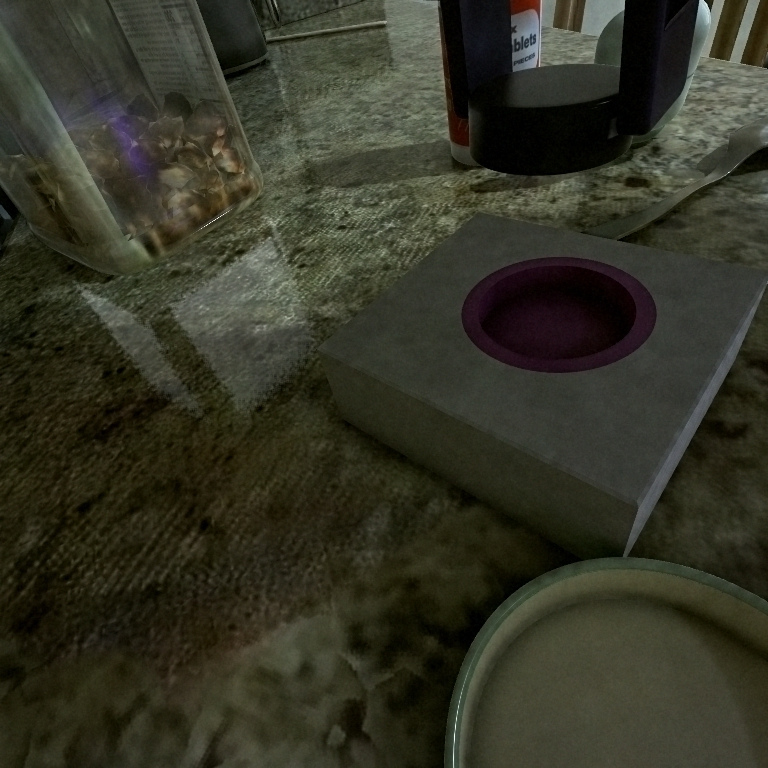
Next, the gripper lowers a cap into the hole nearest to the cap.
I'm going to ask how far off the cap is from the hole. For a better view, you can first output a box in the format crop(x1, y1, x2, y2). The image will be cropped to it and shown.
crop(308, 0, 768, 460)
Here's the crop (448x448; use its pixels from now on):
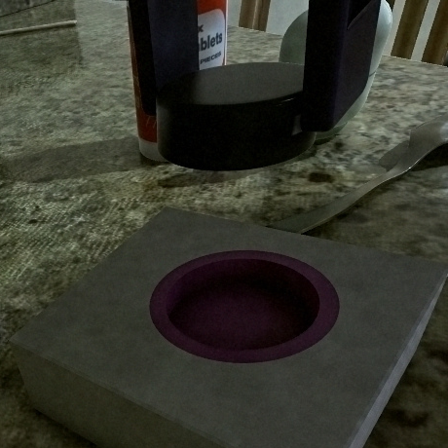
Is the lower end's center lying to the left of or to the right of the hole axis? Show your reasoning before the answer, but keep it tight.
Lower end at [233, 142], hole at [239, 299]
Gap along the axis ≈ 34.9 mm
Pushed straight in, it lands at [228, 254]
Its miss has a component of 13.4 px to the left
Scale that way ≈ 3.48 px/mm
Offset = 13.4 / 3.48 = 3.9 mm
Answer: left
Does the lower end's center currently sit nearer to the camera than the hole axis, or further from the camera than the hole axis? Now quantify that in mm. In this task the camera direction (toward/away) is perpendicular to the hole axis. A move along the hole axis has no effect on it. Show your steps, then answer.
Lower end at [233, 142], hole at [239, 299]
Gap along the axis ≈ 34.9 mm
Pushed straight in, it lands at [228, 254]
Its miss has a component of 45.3 px further from the camera
Scale that way ≈ 1.96 px/mm
Offset = 45.3 / 1.96 = 23.1 mm
Answer: 23.1 mm further
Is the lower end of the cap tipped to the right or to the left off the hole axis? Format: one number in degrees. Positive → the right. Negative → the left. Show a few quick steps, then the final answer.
Lower end at [233, 142]
10 mm back along its center line: [236, 101]
If it were straight, that would be at [234, 101]
The difference has a component of 1.5 px to the right
At about 4.18 px/mm, that's 1.5 / 4.18 = 0.4 mm
Its top leans asin(0.4 / 10) = 2° that way, so its lower end points to the left
Answer: -2
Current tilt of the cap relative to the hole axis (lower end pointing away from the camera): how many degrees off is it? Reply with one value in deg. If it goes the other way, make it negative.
-3
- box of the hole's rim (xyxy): [165, 258, 319, 350]
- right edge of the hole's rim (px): [319, 300]
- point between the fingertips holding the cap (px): [244, 108]
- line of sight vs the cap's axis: 71 degrees
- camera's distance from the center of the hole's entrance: 14.7 cm
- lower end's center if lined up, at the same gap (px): [247, 181]
